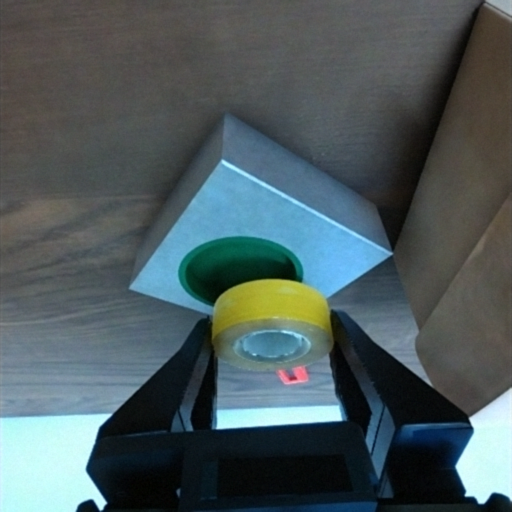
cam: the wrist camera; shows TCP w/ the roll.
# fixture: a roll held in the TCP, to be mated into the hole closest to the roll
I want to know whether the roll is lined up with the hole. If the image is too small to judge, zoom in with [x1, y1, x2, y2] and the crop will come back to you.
[170, 130, 460, 420]
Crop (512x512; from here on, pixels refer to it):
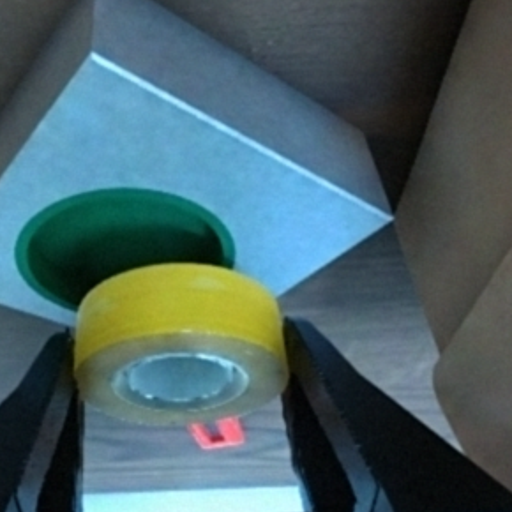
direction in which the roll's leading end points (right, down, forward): [-0.01, -0.78, 0.63]
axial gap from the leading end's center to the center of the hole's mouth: 16.6 mm

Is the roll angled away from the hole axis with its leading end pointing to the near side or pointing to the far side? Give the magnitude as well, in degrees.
1° to the near side
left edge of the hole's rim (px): (28, 264)

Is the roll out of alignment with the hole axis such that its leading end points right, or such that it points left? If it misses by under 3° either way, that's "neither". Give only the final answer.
neither
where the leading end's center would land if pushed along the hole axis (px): (174, 270)
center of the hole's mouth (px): (125, 262)

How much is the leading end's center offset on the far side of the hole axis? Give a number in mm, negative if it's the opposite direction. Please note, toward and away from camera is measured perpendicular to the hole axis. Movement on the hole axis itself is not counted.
4.8

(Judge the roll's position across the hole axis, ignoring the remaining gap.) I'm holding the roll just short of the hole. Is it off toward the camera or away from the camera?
It's off away from the camera.
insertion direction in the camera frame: [-0.02, -0.76, 0.64]
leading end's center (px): (177, 319)

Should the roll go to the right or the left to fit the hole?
It should go to the left.

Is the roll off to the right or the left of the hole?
It's off to the right.
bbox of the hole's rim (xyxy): [27, 196, 222, 313]
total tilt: 2°
